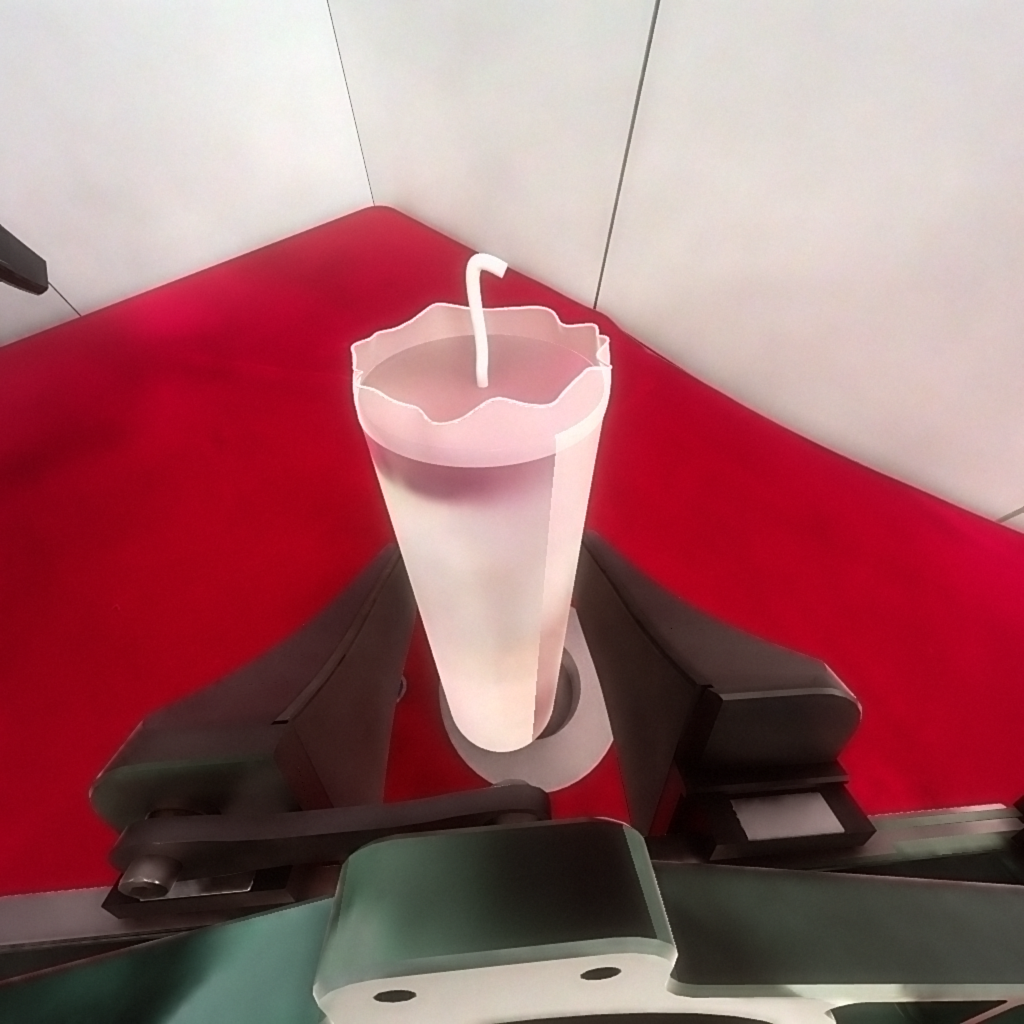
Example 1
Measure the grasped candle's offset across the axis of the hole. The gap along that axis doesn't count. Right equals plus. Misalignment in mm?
-14.4 mm
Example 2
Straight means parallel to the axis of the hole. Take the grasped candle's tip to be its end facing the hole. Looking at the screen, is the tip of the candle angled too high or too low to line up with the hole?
Too low
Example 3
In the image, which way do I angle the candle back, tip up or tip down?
Tip up
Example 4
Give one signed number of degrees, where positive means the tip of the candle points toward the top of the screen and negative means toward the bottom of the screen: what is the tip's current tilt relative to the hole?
-14
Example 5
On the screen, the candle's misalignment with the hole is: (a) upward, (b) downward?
(b) downward
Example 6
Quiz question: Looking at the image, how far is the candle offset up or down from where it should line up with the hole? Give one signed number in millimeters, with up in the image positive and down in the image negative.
-6.6 mm
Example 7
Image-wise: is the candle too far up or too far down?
Too far down
